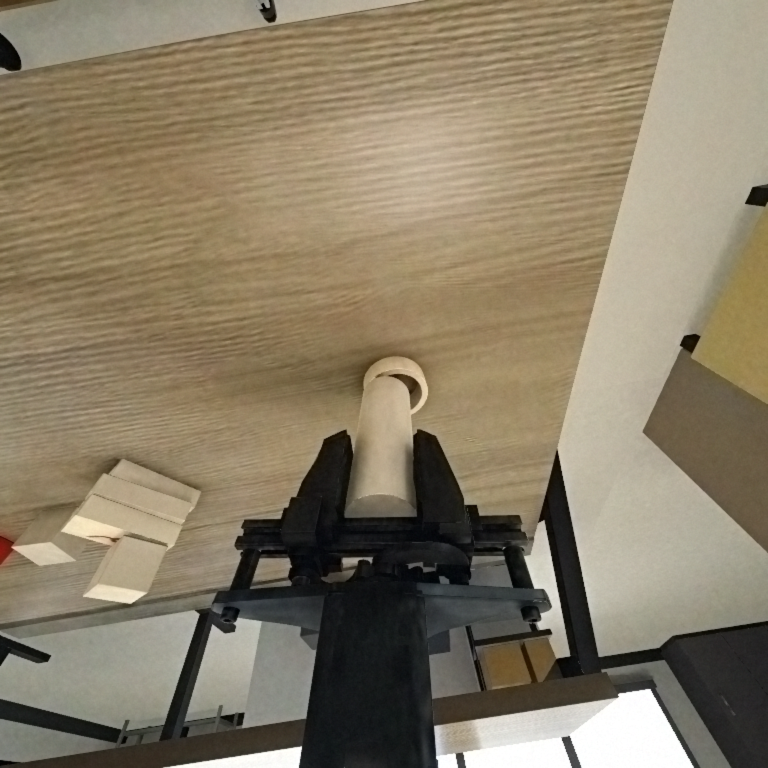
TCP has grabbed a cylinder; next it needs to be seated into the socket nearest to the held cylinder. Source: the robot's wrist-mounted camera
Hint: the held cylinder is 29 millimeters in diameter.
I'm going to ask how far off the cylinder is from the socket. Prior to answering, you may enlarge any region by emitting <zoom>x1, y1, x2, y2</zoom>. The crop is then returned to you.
<zoom>240, 310, 510, 580</zoom>
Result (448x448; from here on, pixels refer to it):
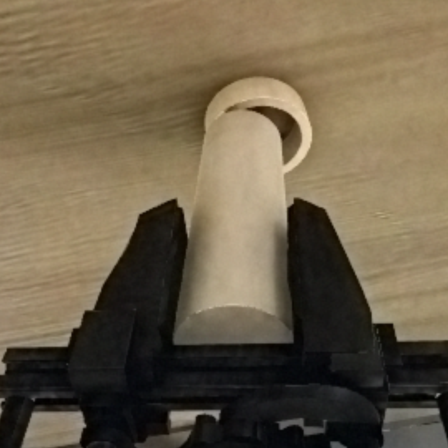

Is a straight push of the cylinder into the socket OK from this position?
Not yet. Swing the cylinder's tail end 6° right and 7° to the far side, pivoting on its leading end. Move the cylinder 0.0065 m right and 0.0029 m to the far side. Then guide it straight in.

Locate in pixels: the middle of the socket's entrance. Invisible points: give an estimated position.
(259, 141)

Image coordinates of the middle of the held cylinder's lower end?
(242, 143)

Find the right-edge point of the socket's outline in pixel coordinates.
(301, 134)

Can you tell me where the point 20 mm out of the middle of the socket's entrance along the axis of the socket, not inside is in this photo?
(266, 176)

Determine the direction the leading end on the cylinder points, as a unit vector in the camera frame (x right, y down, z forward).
[0.03, -0.49, 0.87]

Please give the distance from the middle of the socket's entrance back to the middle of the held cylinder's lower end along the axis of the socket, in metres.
0.0030

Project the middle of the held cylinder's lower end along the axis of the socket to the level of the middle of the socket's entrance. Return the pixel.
(241, 138)

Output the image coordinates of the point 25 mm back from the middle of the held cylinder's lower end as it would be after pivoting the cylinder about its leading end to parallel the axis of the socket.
(249, 189)
